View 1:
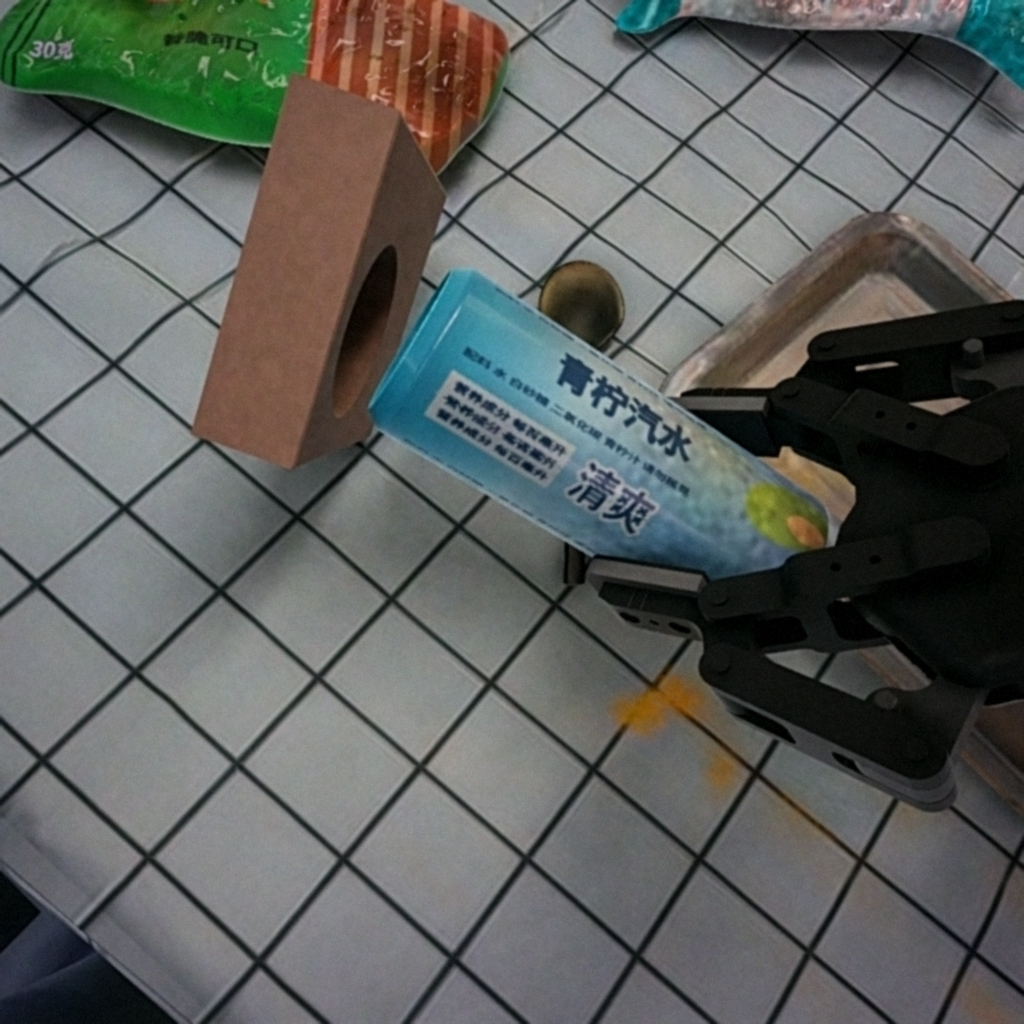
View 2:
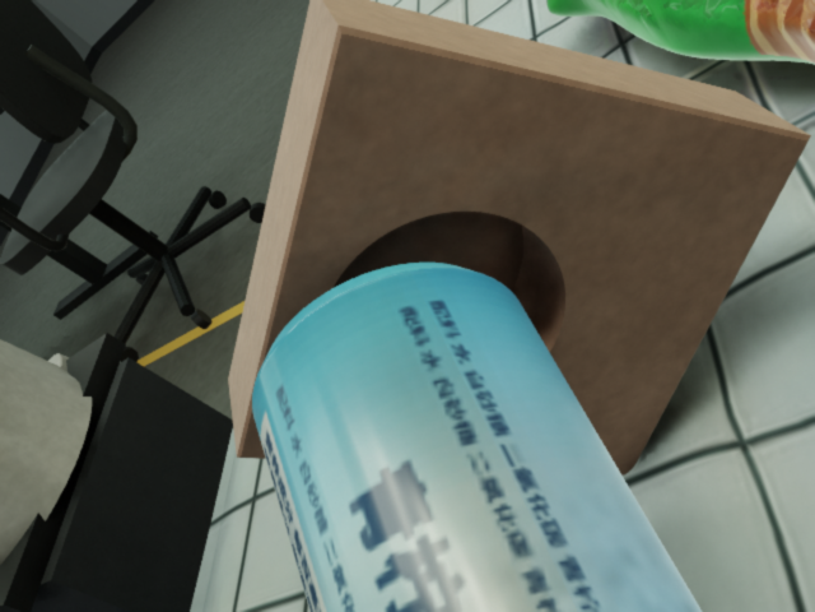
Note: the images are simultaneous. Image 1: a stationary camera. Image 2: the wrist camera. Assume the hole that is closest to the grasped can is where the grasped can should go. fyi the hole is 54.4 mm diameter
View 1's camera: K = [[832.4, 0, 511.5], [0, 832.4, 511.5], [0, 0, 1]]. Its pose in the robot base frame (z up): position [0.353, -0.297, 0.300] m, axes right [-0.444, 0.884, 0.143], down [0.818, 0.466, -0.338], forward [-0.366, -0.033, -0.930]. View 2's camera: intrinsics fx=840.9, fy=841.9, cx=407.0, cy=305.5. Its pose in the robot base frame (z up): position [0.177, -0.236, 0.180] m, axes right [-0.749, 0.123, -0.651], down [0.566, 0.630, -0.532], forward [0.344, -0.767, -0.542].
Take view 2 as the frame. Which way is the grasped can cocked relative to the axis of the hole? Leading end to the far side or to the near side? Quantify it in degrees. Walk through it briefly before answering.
Leading end at (384, 350)
30 mm back along its center line: (442, 485)
If it were straight, that would be at (424, 458)
The difference has a component of 37.5 px to the far side
At about 4.27 px/mm, that's 37.5 / 4.27 = 8.8 mm
Its rear end leans asin(8.8 / 30) = 17° that way, so its leading end points to the near side
Final answer: 17° to the near side
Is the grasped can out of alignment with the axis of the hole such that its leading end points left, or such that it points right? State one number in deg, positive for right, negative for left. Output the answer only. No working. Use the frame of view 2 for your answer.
-1
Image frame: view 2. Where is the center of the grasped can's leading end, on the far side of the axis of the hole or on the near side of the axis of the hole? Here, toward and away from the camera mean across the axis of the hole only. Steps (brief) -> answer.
View 2: leading end at (384, 350), hole at (445, 326)
View 1: leading end at (408, 339), hole at (366, 333)
Let g be the gap along the axis, d the offset away from view 2's camera, and s the offset to the right in view 2
s ≈ -13.3 mm
In view 2 it looks -1.2 mm out along the axis: 0.62 g + 0.78 d + 0.05 s = -1.2
In view 1 it looks 11.8 mm out along the axis: 0.98 g + 0.12 d + 0.16 s = 11.8
Solving: g = 15.8 mm, d = -13.3 mm
Final answer: near side
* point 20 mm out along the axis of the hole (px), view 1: (428, 355)
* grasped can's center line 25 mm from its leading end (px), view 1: (482, 386)
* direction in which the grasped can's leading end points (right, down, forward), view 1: [-0.83, -0.49, -0.25]
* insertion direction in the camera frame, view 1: [-0.94, -0.33, -0.02]
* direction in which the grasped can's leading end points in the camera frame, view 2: [-0.34, -0.72, 0.60]
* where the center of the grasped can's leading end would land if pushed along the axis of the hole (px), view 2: (367, 305)
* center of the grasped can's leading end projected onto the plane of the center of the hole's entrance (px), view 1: (355, 320)
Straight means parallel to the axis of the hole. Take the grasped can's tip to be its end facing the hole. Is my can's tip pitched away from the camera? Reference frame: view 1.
No.
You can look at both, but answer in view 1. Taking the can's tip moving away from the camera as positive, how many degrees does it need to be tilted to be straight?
11°
